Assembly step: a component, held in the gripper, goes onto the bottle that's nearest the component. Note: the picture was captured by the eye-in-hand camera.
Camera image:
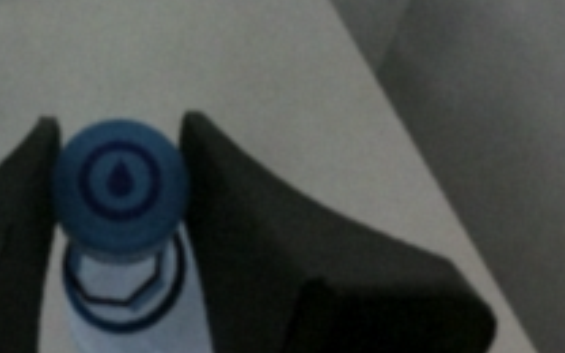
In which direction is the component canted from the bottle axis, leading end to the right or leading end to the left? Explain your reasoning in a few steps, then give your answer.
Leading end at (119,197)
10 mm back along its center line: (119,184)
If it were straight, that would be at (110,181)
The difference has a component of 9.7 px to the right
At about 4.35 px/mm, that's 9.7 / 4.35 = 2.2 mm
Its tail end leans asin(2.2 / 10) = 13° that way, so its leading end points to the left
Answer: left

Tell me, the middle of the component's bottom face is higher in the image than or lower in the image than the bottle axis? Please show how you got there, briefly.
Leading end at (119,197), bottle at (112,249)
Gap along the axis ≈ 4.5 mm
Pushed straight on, it lands at (123,203)
Its miss has a component of 45.5 px toward the top of the picture
Scale that way ≈ 4.11 px/mm
Offset = 45.5 / 4.11 = 11.1 mm
Answer: higher

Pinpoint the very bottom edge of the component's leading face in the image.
(119,266)
